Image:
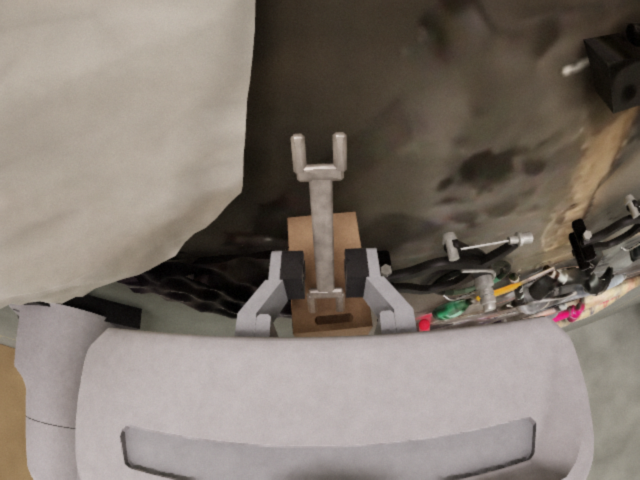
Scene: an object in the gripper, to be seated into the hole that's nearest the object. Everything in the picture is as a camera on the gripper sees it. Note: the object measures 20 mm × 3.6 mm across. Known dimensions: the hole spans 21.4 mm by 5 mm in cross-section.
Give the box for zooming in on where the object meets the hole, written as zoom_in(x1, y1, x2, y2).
zoom_in(230, 190, 400, 360)
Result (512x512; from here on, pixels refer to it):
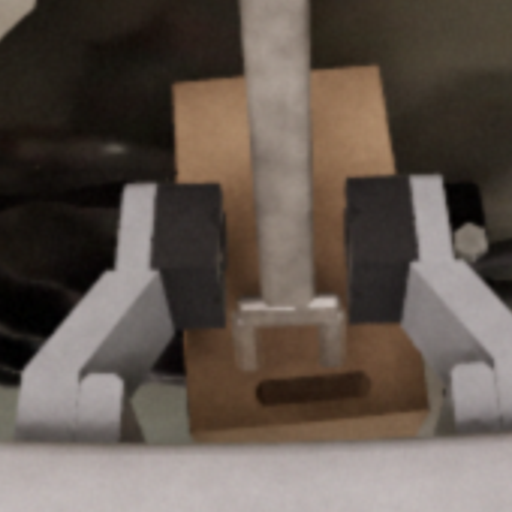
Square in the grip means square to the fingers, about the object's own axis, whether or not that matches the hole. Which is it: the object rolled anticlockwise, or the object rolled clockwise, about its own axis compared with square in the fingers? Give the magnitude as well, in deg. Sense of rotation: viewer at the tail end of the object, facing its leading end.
0 degrees
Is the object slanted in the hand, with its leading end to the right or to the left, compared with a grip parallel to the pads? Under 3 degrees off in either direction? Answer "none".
none
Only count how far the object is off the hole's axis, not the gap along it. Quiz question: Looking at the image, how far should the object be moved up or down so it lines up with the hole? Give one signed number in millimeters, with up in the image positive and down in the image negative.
-4 mm
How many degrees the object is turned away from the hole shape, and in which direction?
3° clockwise
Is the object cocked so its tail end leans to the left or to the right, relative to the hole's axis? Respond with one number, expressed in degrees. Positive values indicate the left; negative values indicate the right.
0
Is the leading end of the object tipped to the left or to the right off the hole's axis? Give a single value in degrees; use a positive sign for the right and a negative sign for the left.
0
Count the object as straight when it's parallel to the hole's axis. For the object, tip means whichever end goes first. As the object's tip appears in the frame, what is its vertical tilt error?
Tip tilted down
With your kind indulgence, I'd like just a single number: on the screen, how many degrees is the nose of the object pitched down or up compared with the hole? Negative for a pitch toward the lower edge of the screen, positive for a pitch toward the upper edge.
-22°
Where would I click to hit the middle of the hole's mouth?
(313, 388)
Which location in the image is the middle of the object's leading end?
(291, 366)
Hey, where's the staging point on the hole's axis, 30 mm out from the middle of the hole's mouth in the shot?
(314, 343)
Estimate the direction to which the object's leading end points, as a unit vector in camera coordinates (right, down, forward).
[0.04, 0.77, 0.64]
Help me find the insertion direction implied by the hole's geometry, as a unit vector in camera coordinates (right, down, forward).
[0.04, 0.46, 0.89]
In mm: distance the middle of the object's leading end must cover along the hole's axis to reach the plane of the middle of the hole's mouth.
Can't tell exactly when looking along the axis: about 0 to 17 mm. A look from the side would settle it.
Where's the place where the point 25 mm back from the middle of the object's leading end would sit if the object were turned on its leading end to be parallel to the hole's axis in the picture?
(288, 326)
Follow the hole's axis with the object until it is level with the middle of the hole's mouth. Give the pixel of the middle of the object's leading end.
(291, 367)
